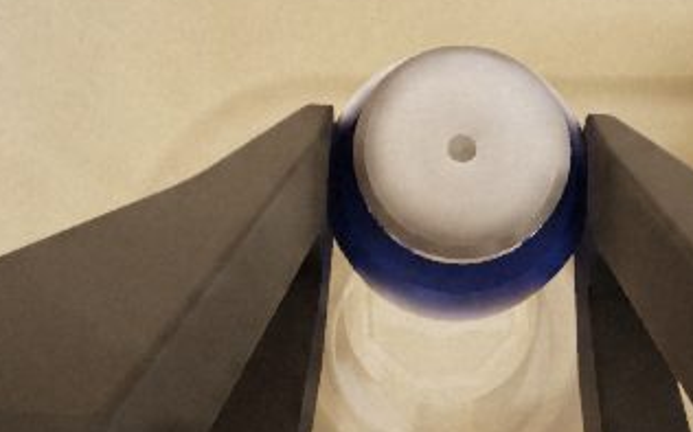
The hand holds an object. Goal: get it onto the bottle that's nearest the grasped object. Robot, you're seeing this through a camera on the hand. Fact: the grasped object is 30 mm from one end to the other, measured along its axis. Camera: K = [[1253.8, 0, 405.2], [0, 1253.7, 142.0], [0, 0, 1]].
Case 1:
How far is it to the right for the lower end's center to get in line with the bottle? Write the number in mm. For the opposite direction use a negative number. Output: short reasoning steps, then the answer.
Lower end at [454, 198], bottle at [440, 300]
Gap along the axis ≈ 12.0 mm
Pushed straight on, it lands at [453, 212]
Its miss has a component of 13.5 px to the right
Scale that way ≈ 8.63 px/mm
Offset = 13.5 / 8.63 = 1.6 mm
Answer: -1.6
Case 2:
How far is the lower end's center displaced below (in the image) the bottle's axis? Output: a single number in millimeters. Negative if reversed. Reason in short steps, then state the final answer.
Lower end at [454, 198], bottle at [440, 300]
Gap along the axis ≈ 12.0 mm
Pushed straight on, it lands at [453, 212]
Its miss has a component of 88.0 px toward the top of the picture
Scale that way ≈ 8.62 px/mm
Offset = 88.0 / 8.62 = 10.2 mm
Answer: -10.2
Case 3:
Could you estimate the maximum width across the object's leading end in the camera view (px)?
246 px
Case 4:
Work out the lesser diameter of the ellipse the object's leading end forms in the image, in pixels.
242 px
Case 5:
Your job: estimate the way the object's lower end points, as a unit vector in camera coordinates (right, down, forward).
[0.02, 0.18, 0.98]
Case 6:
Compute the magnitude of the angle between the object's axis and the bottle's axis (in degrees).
1 degree
